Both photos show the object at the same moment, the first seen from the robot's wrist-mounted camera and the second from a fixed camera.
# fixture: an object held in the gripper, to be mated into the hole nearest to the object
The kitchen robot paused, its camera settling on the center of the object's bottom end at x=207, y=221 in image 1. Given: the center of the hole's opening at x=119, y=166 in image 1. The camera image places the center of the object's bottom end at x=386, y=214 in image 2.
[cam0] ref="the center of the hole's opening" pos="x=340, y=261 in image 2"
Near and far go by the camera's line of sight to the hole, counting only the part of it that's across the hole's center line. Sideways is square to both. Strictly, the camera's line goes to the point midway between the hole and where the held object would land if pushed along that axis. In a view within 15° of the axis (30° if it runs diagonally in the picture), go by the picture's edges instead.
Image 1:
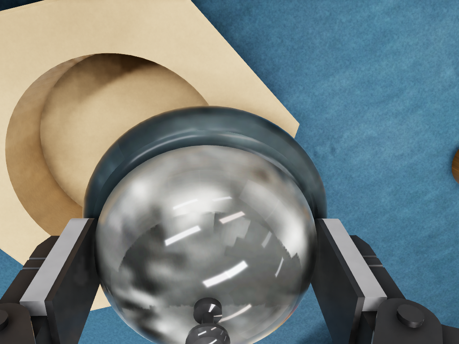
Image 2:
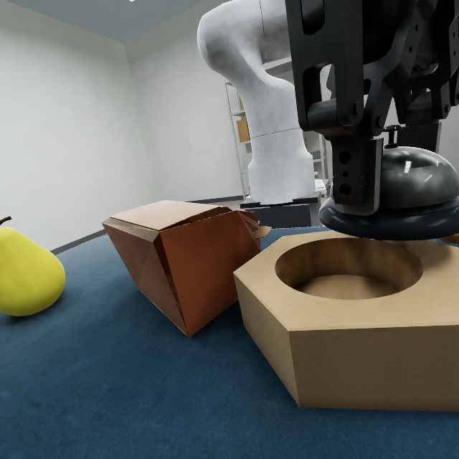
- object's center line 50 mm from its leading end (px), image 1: x=208, y=337
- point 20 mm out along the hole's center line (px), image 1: x=107, y=186
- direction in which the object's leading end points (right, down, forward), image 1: [-0.06, -0.41, 0.91]
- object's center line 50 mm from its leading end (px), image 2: x=391, y=131
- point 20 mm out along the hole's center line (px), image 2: x=338, y=232
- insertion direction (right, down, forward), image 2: [0.19, 0.94, 0.28]
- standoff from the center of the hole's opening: 22.1 mm
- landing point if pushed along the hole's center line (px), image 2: x=386, y=246
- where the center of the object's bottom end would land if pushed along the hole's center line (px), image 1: x=207, y=195
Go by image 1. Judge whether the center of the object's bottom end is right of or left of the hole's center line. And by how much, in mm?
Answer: right, 35.4 mm
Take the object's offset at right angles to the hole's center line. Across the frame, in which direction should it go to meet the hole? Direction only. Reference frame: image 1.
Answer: left
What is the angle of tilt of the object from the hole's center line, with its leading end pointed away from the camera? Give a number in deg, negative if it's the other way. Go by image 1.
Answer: -4
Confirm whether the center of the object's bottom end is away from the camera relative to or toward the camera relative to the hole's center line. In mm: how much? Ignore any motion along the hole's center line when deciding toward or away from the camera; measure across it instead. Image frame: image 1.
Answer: away, 2.4 mm
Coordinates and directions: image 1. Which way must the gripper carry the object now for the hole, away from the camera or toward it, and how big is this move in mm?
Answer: Toward the camera, 2.4 mm.
